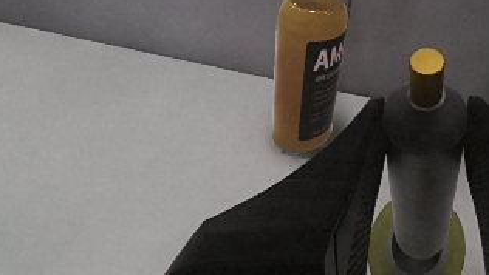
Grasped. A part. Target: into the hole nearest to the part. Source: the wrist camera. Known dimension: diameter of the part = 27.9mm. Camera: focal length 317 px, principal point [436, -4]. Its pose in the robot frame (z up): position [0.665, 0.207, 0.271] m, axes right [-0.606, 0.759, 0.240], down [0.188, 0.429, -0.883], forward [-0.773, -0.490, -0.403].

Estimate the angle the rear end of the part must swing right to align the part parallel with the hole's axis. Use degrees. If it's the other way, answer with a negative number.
1
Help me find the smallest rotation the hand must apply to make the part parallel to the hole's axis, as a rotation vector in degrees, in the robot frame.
[-1, 1, 0]
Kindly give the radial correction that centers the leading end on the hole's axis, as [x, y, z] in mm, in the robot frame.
[1.5, -1.3, -0.5]
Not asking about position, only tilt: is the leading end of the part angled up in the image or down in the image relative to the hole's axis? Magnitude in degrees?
1 degree down
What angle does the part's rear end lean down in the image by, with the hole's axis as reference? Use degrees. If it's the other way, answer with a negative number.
-1
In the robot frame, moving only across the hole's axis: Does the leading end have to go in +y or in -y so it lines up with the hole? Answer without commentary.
-y
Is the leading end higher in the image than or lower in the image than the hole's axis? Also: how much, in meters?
0.000 m
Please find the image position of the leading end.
[421, 225]
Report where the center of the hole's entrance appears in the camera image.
[417, 242]
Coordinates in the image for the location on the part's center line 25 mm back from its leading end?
[422, 205]
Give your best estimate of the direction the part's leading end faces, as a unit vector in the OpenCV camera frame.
[-0.04, 0.80, 0.59]
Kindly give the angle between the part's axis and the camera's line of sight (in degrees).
18
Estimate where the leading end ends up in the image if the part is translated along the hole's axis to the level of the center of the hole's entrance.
[420, 242]
